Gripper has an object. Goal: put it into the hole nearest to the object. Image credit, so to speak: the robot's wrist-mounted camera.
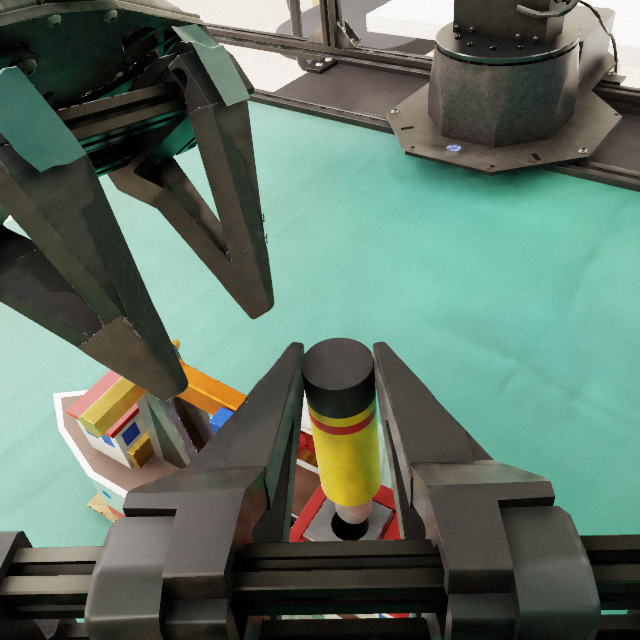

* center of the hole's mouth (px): (350, 523)
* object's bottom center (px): (354, 510)
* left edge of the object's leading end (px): (338, 512)
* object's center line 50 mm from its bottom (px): (345, 430)
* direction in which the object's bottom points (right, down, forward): [0.10, 0.74, 0.66]
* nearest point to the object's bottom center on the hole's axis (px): (349, 520)
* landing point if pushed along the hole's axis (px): (354, 513)
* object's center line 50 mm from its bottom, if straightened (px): (344, 432)
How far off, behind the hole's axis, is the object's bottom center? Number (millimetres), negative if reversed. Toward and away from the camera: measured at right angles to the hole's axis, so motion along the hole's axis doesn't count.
4.0
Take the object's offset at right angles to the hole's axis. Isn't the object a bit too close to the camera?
No
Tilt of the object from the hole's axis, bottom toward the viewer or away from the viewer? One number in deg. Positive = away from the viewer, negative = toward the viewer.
-0.9
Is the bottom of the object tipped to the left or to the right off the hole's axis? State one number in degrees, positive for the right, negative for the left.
-0.4
